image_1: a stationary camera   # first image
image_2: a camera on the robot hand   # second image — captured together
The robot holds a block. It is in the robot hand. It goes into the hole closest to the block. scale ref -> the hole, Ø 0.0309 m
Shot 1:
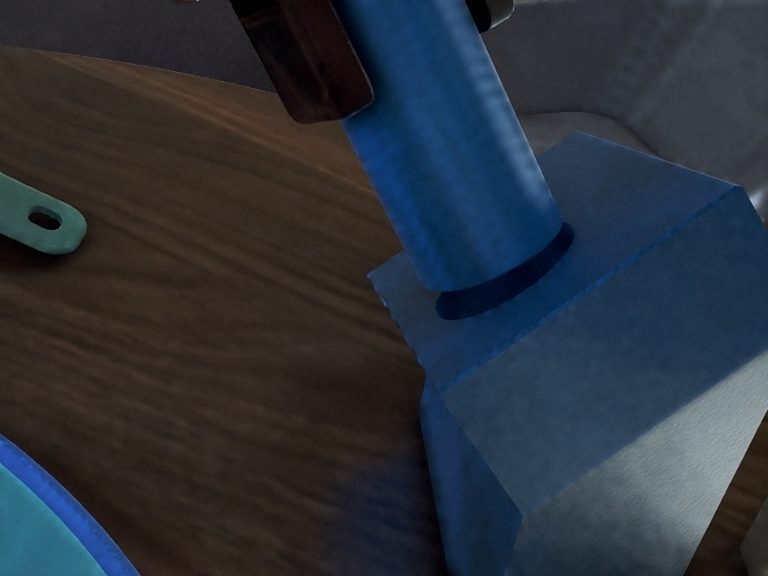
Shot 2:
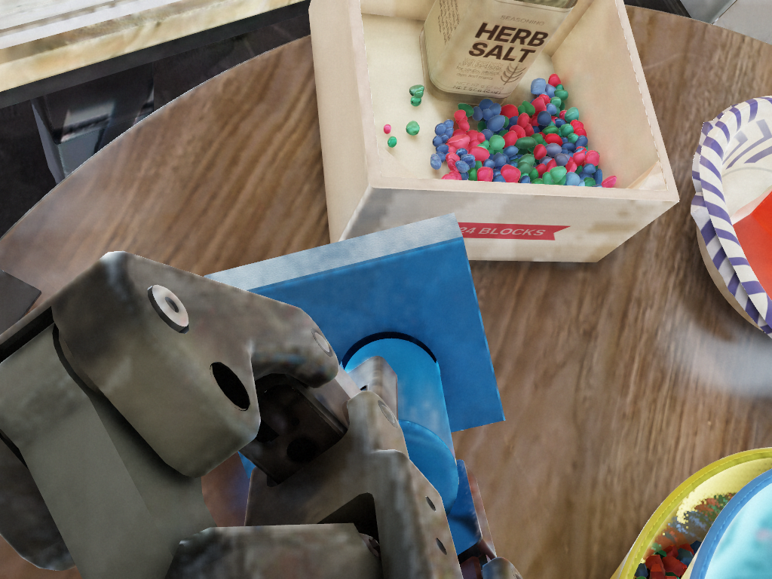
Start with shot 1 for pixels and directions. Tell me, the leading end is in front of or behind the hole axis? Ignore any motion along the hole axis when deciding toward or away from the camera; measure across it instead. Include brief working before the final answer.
Shot 1: leading end at x=491, y=251, hole at x=503, y=269
Shot 2: leading end at x=391, y=385, hole at x=389, y=378
Let g be the gap along the axis, d the offset away from shot 1's camera, and s the offset to the right in shot 1
s ≈ 0.0 mm
In shot 1 it looks 4.1 mm out along the axis: 0.94 g + 0.34 d = 4.1
In shot 2 it looks 0.6 mm across the axis (right is positive): -0.99 d - 0.15 s = 0.6
Solving: g = 4.6 mm, d = -0.6 mm
So: In front
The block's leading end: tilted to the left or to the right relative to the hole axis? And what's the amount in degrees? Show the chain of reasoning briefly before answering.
Leading end at x=491, y=251
30 mm back along its center line: x=424, y=111
If it were straight, that would be at x=406, y=121
The difference has a component of 20.2 px to the right
At about 5.51 px/mm, that's 20.2 / 5.51 = 3.7 mm
Its tail end leans asin(3.7 / 30) = 7° that way, so its leading end points to the left
So: 7 deg left
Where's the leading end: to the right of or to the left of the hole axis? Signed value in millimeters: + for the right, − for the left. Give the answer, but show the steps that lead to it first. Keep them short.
Leading end at x=491, y=251, hole at x=503, y=269
Gap along the axis ≈ 4.6 mm
Pushed straight in, it lands at x=503, y=270
Its miss has a component of 0.0 px to the right
Scale that way ≈ 5.22 px/mm
Offset = 0.0 / 5.22 = 0.0 mm
So: 0.0
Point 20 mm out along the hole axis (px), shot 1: x=448, y=185
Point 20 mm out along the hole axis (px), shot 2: x=389, y=411
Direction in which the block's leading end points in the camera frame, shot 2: [0.01, -0.22, 0.97]
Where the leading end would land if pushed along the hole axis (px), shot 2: x=391, y=378
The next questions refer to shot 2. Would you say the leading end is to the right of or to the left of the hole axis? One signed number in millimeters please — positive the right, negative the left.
+0.6
